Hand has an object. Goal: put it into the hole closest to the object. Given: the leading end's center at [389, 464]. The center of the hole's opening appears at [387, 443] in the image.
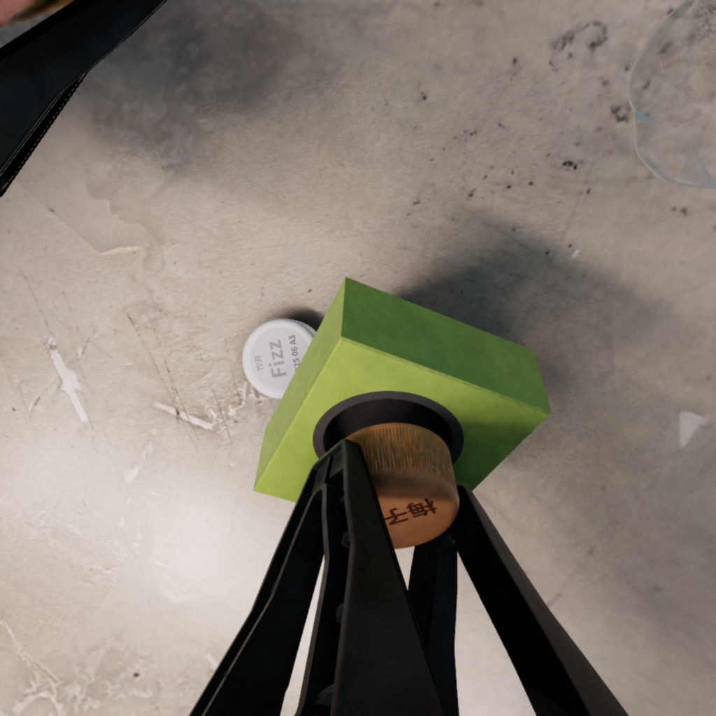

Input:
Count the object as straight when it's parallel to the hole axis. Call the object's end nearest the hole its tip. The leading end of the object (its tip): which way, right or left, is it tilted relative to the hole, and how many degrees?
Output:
Left, 4.5°

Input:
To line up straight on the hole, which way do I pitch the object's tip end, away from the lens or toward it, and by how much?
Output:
Toward the lens, 1.6°

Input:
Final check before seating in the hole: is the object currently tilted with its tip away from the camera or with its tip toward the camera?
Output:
It is tilted with its tip 1.6° away from the camera.
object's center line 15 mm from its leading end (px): [395, 515]
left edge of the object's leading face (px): [328, 468]
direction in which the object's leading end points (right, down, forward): [-0.05, -0.65, 0.76]
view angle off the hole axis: 50.4°
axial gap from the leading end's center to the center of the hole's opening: 5.9 mm
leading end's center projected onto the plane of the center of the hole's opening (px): [389, 445]
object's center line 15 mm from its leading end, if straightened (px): [390, 517]
